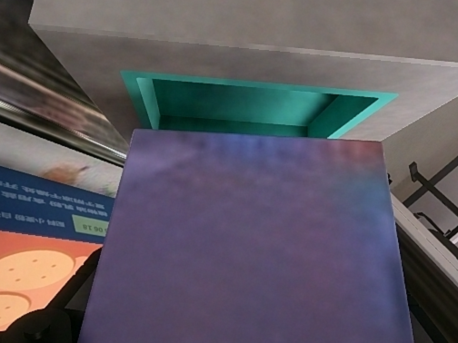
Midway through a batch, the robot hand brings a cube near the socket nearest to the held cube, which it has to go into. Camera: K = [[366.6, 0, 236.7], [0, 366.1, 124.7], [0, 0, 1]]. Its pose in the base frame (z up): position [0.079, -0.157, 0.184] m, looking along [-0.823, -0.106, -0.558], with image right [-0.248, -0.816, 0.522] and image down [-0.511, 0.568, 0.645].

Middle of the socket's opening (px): (242, 124)
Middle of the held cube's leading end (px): (247, 182)
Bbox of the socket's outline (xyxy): [124, 76, 379, 153]
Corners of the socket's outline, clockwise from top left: (124, 76), (379, 97), (313, 153), (157, 141)
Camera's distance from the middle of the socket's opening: 13.7 cm
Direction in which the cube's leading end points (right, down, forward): [0.06, -0.85, 0.52]
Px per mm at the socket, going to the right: 2.7

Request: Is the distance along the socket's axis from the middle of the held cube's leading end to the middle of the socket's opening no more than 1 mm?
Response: No
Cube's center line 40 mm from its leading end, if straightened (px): (241, 306)
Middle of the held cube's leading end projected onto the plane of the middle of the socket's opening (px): (250, 124)

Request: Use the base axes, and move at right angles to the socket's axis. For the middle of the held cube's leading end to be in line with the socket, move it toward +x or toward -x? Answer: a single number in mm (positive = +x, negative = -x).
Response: 0.4

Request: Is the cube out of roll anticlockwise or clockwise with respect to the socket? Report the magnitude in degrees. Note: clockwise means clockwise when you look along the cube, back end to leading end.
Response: Anticlockwise, 5.4 degrees

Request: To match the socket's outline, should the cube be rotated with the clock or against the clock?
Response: with

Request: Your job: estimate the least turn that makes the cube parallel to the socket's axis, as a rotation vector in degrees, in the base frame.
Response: [-3, -11, 8]

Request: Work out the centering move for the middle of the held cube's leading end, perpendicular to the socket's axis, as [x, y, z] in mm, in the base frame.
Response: [0.4, 2.2, -1.7]

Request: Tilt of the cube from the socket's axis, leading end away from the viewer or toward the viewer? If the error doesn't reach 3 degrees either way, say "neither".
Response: Away

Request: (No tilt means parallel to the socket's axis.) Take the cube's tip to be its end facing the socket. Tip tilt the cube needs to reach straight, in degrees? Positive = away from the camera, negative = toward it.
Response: -13.6°

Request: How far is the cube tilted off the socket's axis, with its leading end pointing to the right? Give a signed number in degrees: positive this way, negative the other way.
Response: 0.3
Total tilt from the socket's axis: 13.6 degrees
